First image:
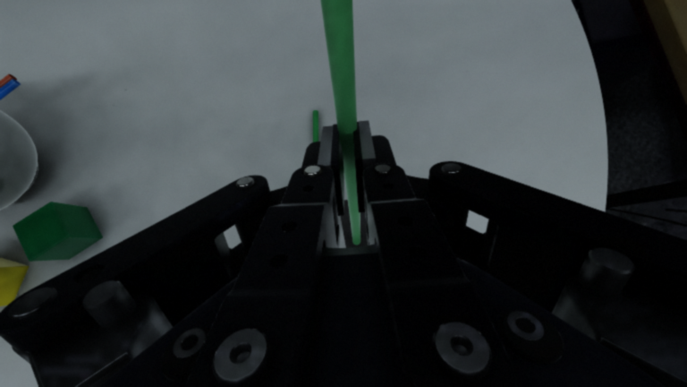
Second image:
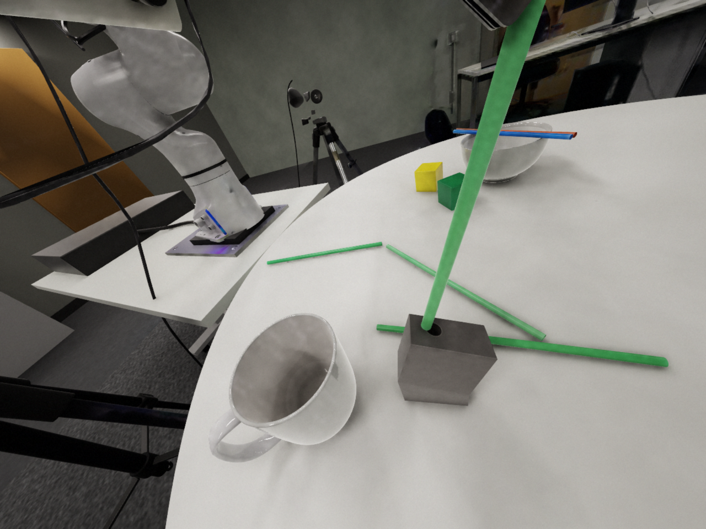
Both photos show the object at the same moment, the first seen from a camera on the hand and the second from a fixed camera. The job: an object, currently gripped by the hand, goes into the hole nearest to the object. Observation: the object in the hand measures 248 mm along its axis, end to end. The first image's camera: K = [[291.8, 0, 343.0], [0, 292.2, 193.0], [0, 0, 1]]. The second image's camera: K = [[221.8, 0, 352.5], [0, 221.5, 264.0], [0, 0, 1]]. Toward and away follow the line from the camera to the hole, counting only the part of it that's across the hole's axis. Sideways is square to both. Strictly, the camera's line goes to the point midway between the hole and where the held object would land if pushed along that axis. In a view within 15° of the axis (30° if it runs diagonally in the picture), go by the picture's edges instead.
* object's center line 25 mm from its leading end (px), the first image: (356,234)
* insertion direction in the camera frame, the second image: [-0.05, 0.81, 0.59]
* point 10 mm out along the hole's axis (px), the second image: (437,320)

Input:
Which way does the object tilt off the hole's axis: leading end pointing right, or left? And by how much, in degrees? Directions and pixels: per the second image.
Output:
2 deg right

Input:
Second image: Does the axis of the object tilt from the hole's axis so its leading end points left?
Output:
no
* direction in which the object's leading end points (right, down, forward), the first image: [0.06, 0.40, 0.91]
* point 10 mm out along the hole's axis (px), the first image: (354,232)
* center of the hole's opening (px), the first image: (356,235)
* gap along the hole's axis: 1.5 mm
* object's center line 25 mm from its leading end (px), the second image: (432,306)
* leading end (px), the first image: (356,241)
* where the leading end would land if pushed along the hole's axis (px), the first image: (356,241)

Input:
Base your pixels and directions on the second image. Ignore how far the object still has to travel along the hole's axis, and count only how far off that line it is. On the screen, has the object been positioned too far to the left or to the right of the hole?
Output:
It has been positioned too far to the left.

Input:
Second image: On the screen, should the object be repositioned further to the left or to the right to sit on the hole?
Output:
It should be repositioned further to the right.
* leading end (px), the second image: (426,325)
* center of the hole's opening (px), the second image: (433,329)

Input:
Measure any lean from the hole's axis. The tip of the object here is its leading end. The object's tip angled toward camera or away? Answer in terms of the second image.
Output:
away

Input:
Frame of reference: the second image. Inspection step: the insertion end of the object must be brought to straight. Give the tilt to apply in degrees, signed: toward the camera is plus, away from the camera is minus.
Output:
8°
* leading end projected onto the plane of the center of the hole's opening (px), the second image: (425,327)
